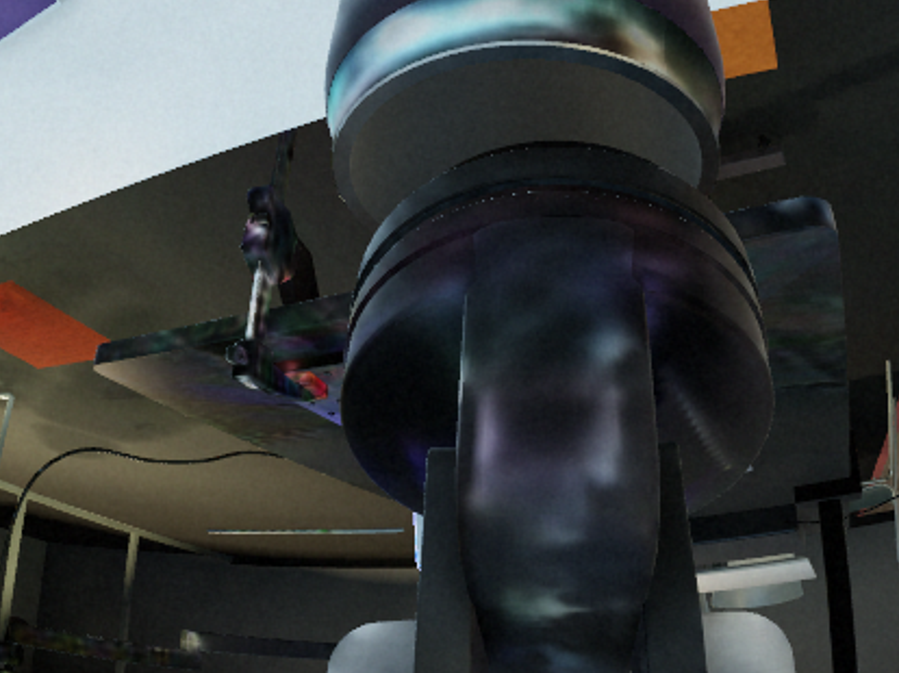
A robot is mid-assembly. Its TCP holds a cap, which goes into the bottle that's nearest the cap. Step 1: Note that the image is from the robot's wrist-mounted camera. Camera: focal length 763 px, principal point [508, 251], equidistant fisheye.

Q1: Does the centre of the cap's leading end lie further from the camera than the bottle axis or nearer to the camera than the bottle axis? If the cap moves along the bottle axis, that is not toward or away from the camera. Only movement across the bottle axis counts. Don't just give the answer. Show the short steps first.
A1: Leading end at [554, 289], bottle at [526, 182]
Gap along the axis ≈ 17.3 mm
Pushed straight in, it lands at [552, 217]
Its miss has a component of 35.0 px further from the camera
Scale that way ≈ 2.72 px/mm
Offset = 35.0 / 2.72 = 12.9 mm
=> further

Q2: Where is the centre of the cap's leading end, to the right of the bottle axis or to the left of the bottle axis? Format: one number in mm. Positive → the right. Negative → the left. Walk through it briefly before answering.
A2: Leading end at [554, 289], bottle at [526, 182]
Gap along the axis ≈ 17.3 mm
Pushed straight in, it lands at [552, 217]
Its miss has a component of 25.4 px to the right
Scale that way ≈ 4.87 px/mm
Offset = 25.4 / 4.87 = 5.2 mm
=> 5.2

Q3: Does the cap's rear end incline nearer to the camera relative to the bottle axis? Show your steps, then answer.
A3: If it were straight, the cap would be seen about 63° from end-on
It's seen about 42° from end-on
Its rear end leans 63 - 42 = 21° nearer to the camera, so its leading end points further from the camera
=> yes
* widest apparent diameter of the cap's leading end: 341 px
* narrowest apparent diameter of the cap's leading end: 258 px
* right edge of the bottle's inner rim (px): [700, 179]
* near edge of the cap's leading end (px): [554, 140]
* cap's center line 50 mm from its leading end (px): [558, 502]
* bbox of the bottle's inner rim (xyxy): [350, 58, 702, 267]
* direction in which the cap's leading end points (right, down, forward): [0.03, -0.63, 0.78]
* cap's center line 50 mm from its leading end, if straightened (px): [561, 539]
